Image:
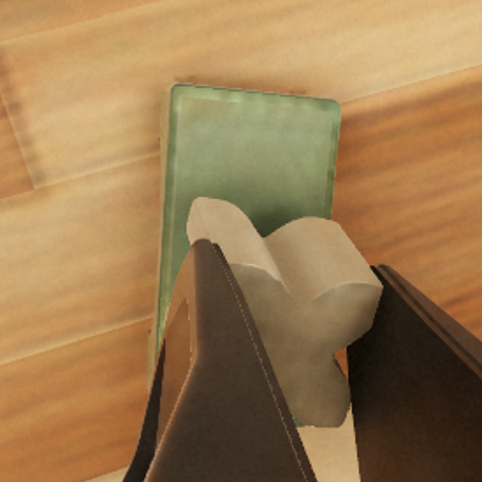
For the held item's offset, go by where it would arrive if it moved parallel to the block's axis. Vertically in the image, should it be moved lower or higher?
Lower
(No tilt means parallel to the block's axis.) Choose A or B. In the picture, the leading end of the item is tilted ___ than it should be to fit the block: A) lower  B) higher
B
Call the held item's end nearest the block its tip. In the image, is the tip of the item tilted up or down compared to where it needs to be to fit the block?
up
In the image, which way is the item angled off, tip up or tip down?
Tip up
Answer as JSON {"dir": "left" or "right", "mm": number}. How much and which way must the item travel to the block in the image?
{"dir": "right", "mm": 1.4}
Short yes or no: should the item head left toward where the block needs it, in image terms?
No
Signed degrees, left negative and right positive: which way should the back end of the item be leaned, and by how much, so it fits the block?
-2.4°
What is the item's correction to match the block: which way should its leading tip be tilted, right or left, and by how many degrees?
Right, 2.4 degrees
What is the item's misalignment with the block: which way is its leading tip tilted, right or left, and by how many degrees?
Left, 2.4 degrees
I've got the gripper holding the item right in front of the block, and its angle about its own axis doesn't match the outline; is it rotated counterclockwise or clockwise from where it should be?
It's rotated 7.5° clockwise from where it should be.
